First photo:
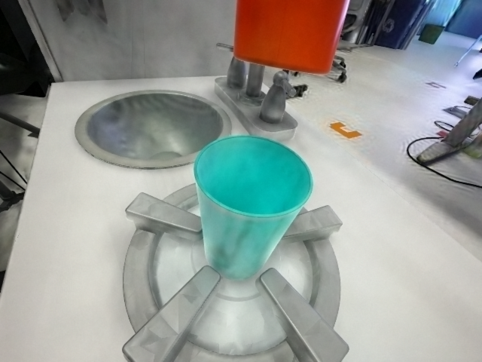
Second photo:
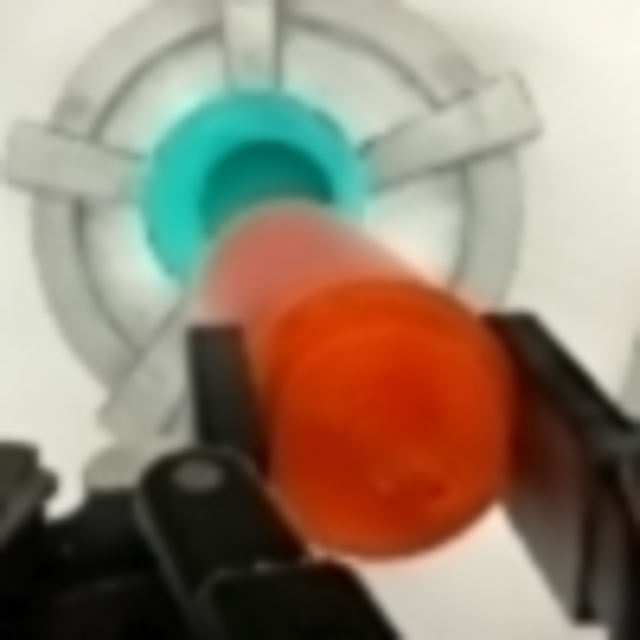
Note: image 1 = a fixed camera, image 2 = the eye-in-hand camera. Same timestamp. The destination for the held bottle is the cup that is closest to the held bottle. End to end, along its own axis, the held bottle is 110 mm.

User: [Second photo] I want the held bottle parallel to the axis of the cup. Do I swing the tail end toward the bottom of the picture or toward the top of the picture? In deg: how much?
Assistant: 11.6° up
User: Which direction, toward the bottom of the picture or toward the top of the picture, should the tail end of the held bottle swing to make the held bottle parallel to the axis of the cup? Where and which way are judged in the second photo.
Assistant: Up
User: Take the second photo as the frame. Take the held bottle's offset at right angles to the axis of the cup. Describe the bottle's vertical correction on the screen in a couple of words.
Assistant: Move it up
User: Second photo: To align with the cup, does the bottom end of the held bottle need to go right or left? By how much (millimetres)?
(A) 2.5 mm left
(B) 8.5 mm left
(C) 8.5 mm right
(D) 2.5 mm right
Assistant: B
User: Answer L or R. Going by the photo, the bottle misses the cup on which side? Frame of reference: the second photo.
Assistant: R
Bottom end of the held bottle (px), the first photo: [279, 66]
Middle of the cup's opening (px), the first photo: [254, 168]
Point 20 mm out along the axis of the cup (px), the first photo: [264, 124]
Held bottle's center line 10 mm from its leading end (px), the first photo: [287, 34]
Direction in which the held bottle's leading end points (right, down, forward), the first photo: [-0.15, 0.85, 0.51]
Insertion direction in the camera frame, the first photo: [-0.13, 0.71, 0.70]
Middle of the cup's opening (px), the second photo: [252, 201]
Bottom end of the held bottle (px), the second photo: [288, 290]
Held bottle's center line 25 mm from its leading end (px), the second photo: [303, 327]
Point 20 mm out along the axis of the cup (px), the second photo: [247, 198]
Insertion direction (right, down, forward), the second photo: [0.20, 0.04, 0.98]
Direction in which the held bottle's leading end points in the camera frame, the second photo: [0.07, -0.17, 0.98]
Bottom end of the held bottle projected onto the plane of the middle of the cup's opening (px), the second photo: [293, 284]
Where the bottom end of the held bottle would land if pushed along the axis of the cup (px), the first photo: [262, 142]
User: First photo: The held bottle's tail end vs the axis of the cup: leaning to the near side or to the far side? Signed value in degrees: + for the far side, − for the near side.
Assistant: 13.7
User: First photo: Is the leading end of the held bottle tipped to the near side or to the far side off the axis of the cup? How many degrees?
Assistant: 13.7° to the near side
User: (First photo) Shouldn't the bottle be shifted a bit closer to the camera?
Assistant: Yes
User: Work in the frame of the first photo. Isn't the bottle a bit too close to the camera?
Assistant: No
